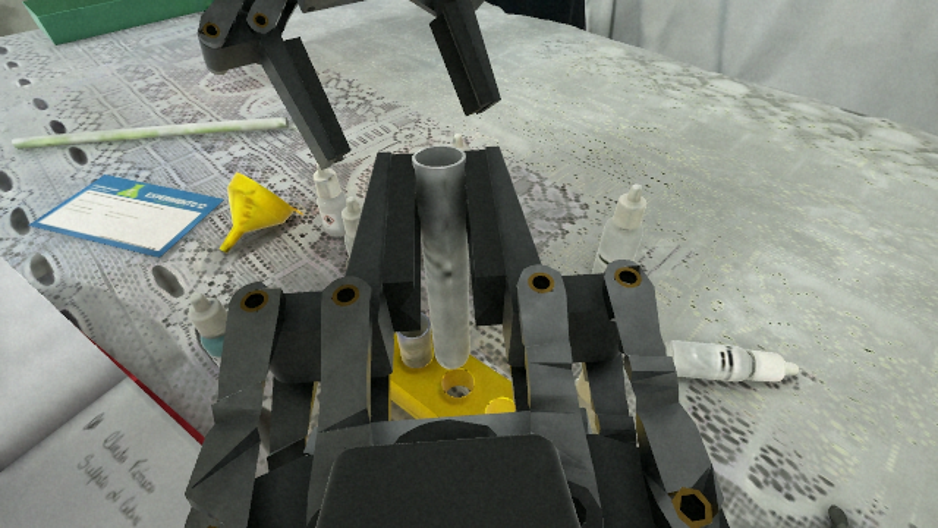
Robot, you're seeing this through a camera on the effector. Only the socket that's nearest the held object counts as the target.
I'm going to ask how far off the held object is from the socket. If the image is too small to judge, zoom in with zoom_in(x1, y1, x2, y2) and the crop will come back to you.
zoom_in(360, 260, 540, 440)
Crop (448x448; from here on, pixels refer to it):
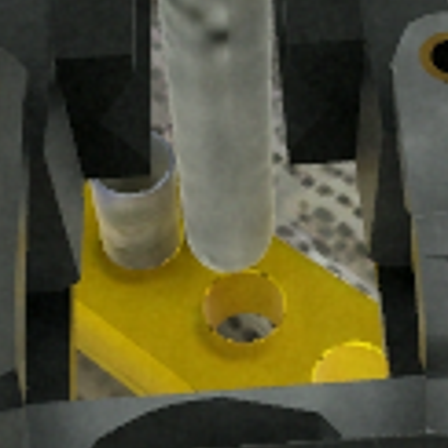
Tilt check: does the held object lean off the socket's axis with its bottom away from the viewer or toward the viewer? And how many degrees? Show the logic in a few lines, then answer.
If it were straight, the held object would be seen about 32° from end-on
It's seen about 40° from end-on
Its top leans 40 - 32 = 8° away from the viewer, so its bottom points toward the viewer
Answer: 8 deg toward
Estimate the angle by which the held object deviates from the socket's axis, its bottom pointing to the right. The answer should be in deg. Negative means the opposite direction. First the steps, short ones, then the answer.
Bottom at x=230, y=248
50 mm back along its center line: x=216, y=35
If it were straight, that would be at x=218, y=65
The difference has a component of 0.2 px to the left
At about 6.68 px/mm, that's 0.2 / 6.68 = 0.0 mm
Its top leans asin(0.0 / 50) = 0° that way
Answer: 0
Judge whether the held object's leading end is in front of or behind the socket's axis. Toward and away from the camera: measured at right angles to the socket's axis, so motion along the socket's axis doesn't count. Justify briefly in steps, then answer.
Bottom at x=230, y=248, socket at x=244, y=304
Gap along the axis ≈ 28.2 mm
Pushed straight in, it lands at x=236, y=325
Its miss has a component of 19.6 px toward the viewer
Scale that way ≈ 4.51 px/mm
Offset = 19.6 / 4.51 = 4.3 mm
Answer: in front
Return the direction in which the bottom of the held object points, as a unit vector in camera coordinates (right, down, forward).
[0.02, 0.78, 0.62]
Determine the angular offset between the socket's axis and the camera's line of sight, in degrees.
29
